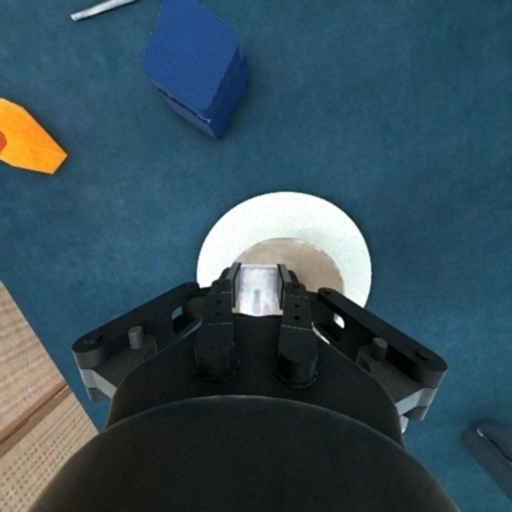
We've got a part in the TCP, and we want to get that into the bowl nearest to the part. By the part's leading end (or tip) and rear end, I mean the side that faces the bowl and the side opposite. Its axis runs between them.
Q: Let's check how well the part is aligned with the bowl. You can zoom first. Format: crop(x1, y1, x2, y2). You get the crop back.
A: crop(140, 130, 430, 420)
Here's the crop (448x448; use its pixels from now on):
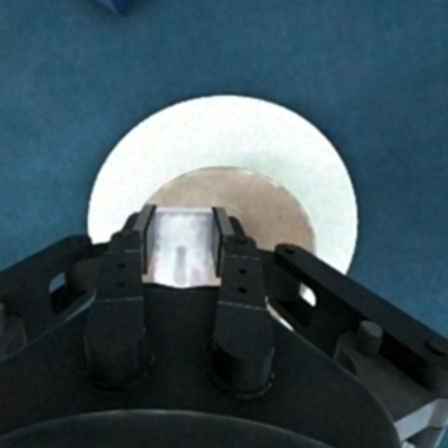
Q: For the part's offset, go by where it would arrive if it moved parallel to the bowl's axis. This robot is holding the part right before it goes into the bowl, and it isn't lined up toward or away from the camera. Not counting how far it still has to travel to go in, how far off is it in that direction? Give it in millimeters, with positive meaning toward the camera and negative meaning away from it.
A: +11.4 mm
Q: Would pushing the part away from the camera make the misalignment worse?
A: No
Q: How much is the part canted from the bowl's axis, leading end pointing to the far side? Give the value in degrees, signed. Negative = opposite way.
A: +5
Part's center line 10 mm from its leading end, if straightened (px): [181, 262]
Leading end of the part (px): [182, 254]
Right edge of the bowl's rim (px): [313, 254]
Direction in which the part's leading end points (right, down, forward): [0.03, -0.15, 0.99]
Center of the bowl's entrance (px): [220, 260]
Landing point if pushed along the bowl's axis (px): [182, 246]
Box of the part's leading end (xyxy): [154, 205, 211, 301]
